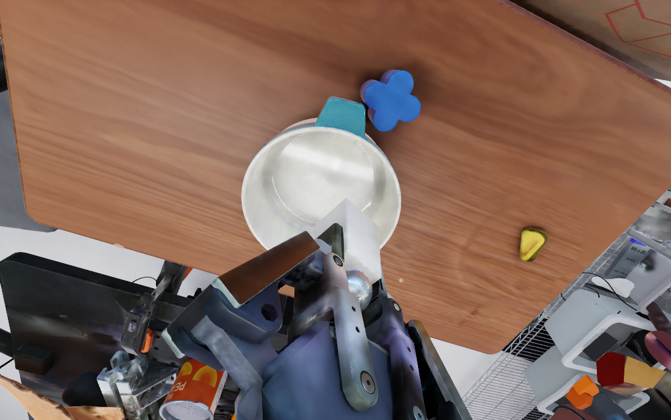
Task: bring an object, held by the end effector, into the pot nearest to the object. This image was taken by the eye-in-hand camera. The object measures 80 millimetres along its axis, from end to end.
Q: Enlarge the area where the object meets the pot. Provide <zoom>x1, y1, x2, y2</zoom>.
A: <zoom>160, 0, 510, 350</zoom>
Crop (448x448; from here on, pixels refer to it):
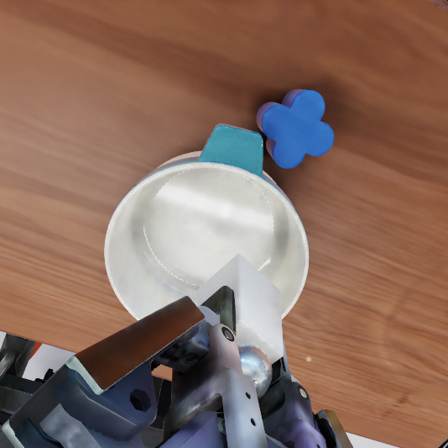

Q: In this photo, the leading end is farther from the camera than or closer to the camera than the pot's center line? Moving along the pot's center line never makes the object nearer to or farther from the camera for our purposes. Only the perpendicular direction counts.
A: Farther

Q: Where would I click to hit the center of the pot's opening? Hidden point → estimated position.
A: (206, 267)

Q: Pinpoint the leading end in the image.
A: (238, 290)

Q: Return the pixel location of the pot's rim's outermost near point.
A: (208, 167)

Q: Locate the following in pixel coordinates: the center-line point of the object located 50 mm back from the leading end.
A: (240, 345)

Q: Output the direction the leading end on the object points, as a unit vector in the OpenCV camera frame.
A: [0.01, -0.46, 0.89]

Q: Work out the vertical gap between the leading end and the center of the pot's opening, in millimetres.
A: 12.1 mm

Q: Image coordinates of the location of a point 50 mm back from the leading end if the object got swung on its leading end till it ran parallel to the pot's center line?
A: (240, 345)

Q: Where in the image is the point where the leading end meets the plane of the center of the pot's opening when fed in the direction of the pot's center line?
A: (237, 280)
